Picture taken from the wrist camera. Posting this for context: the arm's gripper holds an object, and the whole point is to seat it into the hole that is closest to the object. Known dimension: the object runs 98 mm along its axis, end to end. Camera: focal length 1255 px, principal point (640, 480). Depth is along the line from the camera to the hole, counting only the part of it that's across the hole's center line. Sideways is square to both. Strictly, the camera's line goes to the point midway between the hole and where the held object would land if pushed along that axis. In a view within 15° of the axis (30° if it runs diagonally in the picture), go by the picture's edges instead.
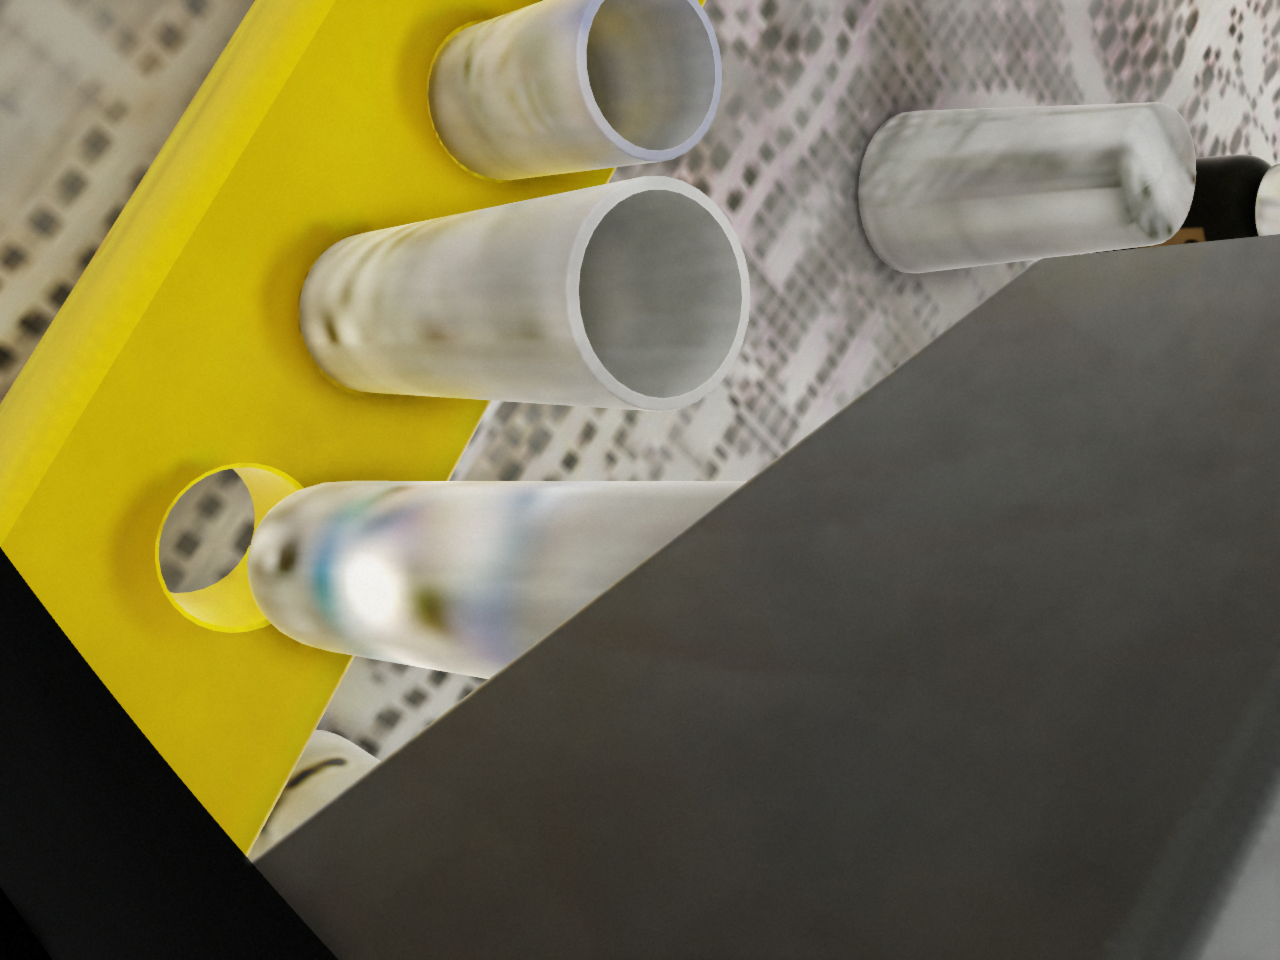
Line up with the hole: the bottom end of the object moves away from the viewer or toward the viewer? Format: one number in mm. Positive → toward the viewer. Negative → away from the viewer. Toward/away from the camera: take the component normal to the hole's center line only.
3.4
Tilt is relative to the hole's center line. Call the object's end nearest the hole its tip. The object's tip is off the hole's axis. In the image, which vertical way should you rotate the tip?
Up
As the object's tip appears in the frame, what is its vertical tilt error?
Tip tilted down
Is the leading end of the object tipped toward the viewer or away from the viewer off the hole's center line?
Toward
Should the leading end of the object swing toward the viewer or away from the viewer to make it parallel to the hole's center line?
Away
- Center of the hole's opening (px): (243, 548)
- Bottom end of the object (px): (300, 562)
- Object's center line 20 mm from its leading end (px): (433, 573)
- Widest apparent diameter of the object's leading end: 137 px
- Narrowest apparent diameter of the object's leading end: 116 px
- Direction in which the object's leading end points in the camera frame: [-0.75, -0.01, 0.66]
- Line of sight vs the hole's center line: 23°
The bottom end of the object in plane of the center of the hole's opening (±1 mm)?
No
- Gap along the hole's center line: 5.9 mm
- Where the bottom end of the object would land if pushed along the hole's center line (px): (276, 552)
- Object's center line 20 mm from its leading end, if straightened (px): (395, 602)
